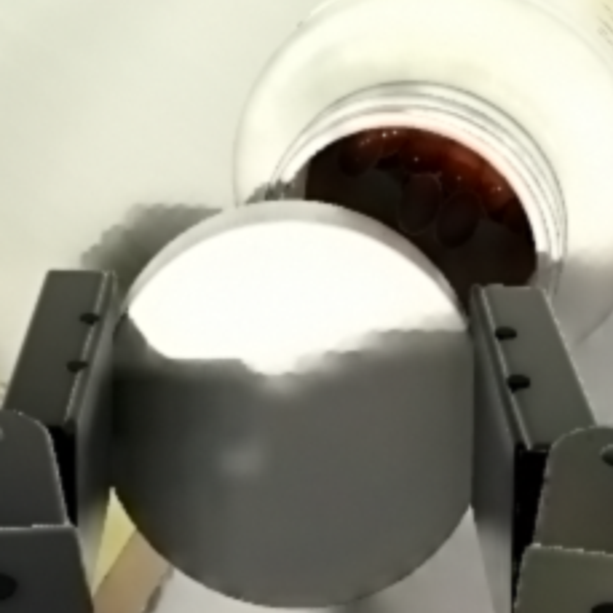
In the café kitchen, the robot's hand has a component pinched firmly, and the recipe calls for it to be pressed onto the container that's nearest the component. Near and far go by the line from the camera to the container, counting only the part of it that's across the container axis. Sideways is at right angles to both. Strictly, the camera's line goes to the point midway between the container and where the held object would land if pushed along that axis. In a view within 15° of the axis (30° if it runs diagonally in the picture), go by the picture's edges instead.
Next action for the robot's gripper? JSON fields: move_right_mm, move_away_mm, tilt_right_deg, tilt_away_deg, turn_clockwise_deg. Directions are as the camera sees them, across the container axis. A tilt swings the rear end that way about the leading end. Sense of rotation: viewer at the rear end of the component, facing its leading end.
{"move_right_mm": 4.0, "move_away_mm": -7.7, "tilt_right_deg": -8, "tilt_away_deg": 15, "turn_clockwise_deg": 0}
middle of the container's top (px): (402, 252)
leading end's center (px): (291, 386)
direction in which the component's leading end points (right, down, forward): [0.08, -0.04, 1.00]
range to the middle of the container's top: 21.4 cm

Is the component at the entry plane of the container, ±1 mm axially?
no
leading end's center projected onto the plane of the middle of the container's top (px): (345, 288)
